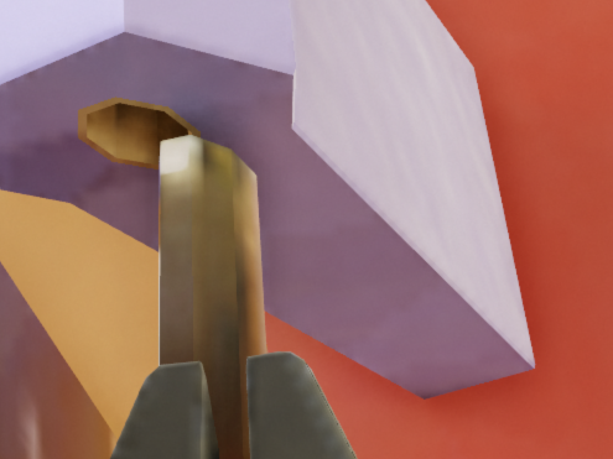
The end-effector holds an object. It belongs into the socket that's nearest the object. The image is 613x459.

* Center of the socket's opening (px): (139, 135)
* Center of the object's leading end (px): (207, 163)
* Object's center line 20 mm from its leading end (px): (213, 396)
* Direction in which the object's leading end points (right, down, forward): [-0.06, -0.73, 0.68]
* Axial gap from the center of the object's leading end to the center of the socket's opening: 3 mm
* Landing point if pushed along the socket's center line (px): (205, 131)

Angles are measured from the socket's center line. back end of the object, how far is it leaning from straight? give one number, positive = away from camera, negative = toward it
-7.5°

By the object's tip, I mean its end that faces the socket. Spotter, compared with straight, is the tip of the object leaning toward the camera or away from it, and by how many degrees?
Away from the camera, 7.5°
